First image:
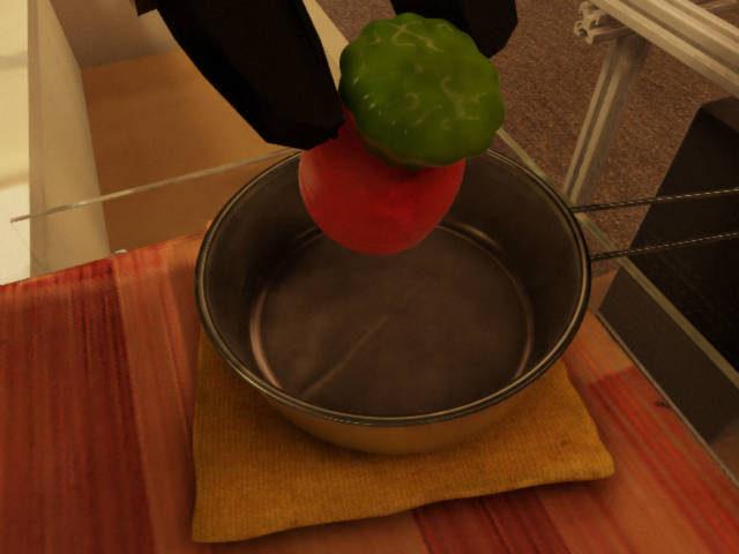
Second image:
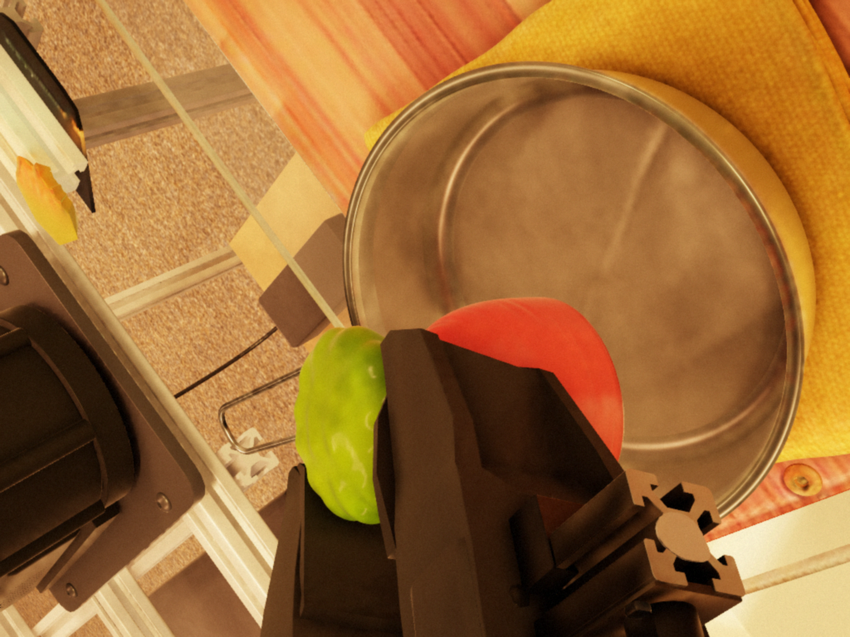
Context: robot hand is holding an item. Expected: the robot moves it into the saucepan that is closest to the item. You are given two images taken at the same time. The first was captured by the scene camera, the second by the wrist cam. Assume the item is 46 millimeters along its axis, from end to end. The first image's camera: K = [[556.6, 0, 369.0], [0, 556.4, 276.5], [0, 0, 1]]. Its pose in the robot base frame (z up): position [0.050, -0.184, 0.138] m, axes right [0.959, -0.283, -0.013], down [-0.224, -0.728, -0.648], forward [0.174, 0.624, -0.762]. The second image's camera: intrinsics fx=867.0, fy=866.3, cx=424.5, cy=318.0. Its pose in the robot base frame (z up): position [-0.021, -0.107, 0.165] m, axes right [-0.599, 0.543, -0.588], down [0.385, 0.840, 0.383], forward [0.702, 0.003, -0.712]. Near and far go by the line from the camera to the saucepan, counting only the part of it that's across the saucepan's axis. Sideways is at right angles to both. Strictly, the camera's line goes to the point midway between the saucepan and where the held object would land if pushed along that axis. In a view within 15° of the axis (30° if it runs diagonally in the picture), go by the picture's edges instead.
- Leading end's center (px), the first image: [371, 184]
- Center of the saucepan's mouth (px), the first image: [390, 245]
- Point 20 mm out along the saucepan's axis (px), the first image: [392, 182]
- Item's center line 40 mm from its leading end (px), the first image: [421, 81]
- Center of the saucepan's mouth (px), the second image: [540, 329]
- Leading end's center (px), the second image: [550, 402]
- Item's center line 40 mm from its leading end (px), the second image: [352, 428]
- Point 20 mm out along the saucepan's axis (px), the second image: [482, 375]
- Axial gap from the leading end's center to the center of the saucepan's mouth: 11.0 mm
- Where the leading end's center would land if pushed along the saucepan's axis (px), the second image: [578, 375]
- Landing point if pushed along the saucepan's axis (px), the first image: [371, 217]

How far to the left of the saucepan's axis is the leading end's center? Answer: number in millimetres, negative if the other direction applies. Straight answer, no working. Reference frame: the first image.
4.9

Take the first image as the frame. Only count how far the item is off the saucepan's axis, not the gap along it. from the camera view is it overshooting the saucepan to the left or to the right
to the left

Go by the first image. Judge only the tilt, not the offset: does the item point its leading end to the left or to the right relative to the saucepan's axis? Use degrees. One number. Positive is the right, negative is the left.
-14.0

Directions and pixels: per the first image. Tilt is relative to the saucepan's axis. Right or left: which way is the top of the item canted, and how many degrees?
Right, 14.0 degrees

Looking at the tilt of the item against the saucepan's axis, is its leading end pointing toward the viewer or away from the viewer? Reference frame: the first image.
Away

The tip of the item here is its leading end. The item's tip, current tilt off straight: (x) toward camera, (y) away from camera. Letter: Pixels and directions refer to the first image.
y

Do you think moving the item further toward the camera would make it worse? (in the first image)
No
